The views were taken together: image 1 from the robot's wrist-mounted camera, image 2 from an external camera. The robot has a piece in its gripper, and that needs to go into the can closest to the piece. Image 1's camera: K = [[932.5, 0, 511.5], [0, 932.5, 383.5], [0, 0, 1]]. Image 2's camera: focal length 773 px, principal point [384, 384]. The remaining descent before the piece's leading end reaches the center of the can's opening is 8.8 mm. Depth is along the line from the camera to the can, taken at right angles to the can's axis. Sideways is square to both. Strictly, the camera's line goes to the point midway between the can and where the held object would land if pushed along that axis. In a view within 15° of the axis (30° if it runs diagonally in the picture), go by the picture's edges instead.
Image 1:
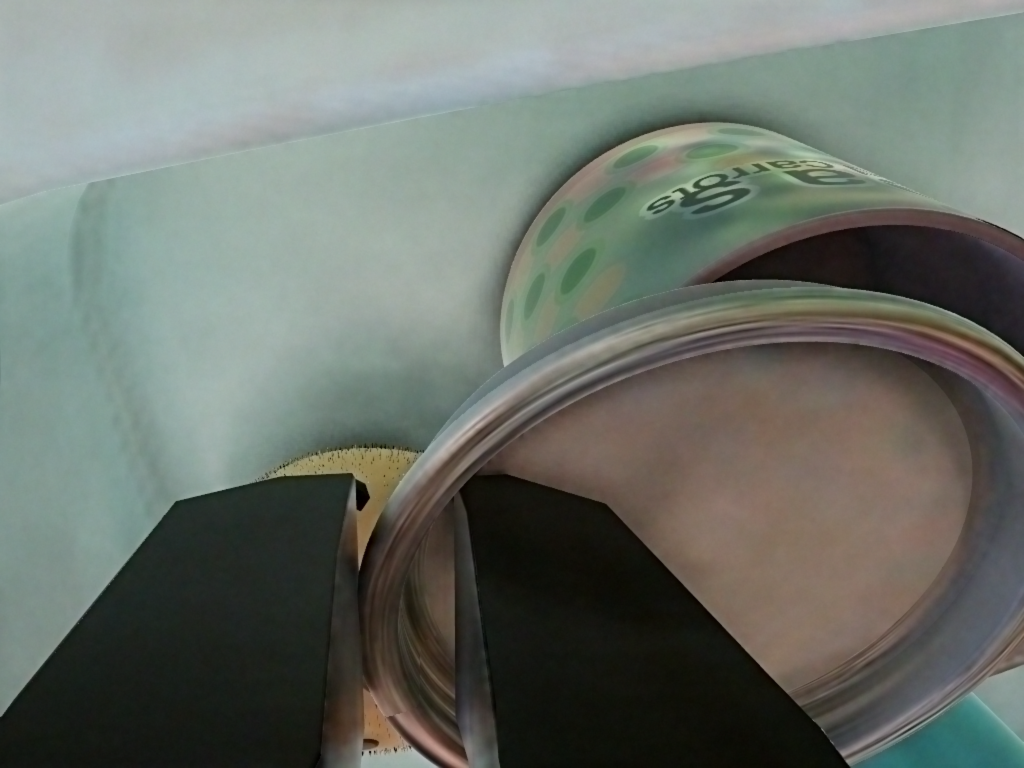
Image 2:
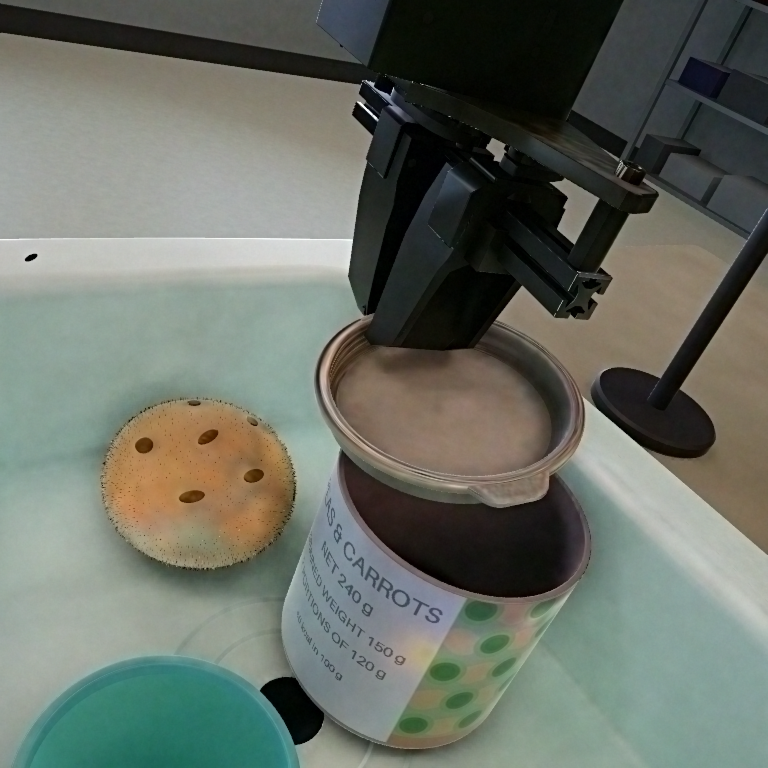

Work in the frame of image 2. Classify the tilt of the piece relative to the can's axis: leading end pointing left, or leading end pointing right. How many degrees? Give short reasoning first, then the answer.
Leading end at [444, 412]
10 mm back along its center line: [451, 382]
If it were straight, that would be at [458, 380]
The difference has a component of 5.7 px left
At about 4.22 px/mm, that's 5.7 / 4.22 = 1.4 mm
Its tail end leans asin(1.4 / 10) = 8° that way, so its leading end points right
Answer: 8° right

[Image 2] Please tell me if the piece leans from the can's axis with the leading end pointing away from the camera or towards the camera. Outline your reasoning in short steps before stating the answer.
Leading end at [444, 412]
10 mm back along its center line: [451, 382]
If it were straight, that would be at [458, 380]
The difference has a component of 3.5 px towards the camera
At about 2.13 px/mm, that's 3.5 / 2.13 = 1.6 mm
Its tail end leans asin(1.6 / 10) = 9° that way, so its leading end points away from the camera
Answer: away

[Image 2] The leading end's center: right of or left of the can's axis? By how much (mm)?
13.1 mm left

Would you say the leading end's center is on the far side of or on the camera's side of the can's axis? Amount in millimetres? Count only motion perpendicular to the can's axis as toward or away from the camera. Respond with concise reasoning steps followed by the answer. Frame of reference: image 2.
Image 2: leading end at [444, 412], can at [466, 493]
Image 1: leading end at [695, 542], can at [841, 495]
Let g be the gap along the axis, d the offset away from image 2's camera, and s the offset to the right in image 2
s ≈ -13.1 mm
In image 2 it looks 14.9 mm out along the axis: 0.8 g + 0.6 d + 0.03 s = 14.9
In image 1 it looks -4.8 mm out along the axis: 0.64 g - 0.77 d - 0.02 s = -4.8
Solving: g = 8.7 mm, d = 13.8 mm
Answer: 13.8 mm to the far side

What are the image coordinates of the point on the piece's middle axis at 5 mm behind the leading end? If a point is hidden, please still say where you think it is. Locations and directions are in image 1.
[711, 581]

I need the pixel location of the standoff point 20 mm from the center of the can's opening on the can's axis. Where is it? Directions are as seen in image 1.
[940, 610]

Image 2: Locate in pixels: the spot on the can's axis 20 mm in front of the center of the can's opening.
[499, 429]

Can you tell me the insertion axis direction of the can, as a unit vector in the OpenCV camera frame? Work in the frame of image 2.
[-0.31, 0.79, 0.54]

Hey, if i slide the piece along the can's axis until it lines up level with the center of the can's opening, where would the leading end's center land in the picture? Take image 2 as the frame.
[431, 439]

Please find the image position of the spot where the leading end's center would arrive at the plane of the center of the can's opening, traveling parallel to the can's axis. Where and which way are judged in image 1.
[671, 496]

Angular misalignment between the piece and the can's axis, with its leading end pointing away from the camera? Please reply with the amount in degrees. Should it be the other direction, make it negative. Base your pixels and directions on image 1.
-10

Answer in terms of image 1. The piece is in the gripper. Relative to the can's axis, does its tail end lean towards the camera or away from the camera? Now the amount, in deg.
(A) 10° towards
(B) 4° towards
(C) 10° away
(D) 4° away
C
